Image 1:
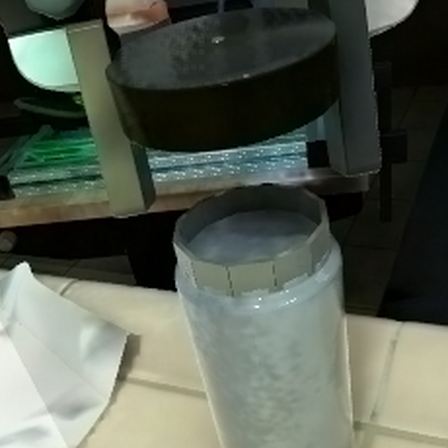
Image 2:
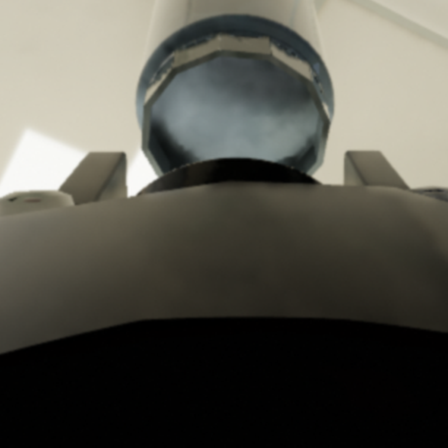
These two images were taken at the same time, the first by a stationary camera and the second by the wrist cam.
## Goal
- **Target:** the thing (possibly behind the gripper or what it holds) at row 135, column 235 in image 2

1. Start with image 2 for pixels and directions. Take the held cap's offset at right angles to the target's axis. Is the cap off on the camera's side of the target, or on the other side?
the other side
